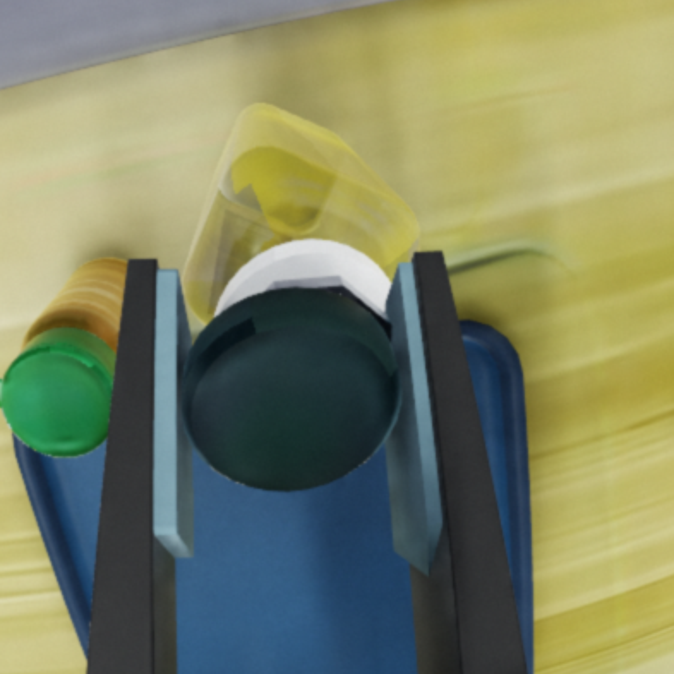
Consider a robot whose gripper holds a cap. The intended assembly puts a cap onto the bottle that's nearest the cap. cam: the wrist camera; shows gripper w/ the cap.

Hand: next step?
Tilt the cap's tail end 9 degrees toward the camera, pivoting on its leading end. Shift the cap 4.2 mm right. Then push it straight on.
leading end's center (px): (289,381)
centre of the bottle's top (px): (314,365)
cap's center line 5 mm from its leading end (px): (291,398)
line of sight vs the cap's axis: 32 degrees
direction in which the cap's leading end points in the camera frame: [-0.04, -0.32, 0.95]
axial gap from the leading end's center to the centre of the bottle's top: 4.2 mm
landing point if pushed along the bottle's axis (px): (287,370)
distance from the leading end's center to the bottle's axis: 4.2 mm
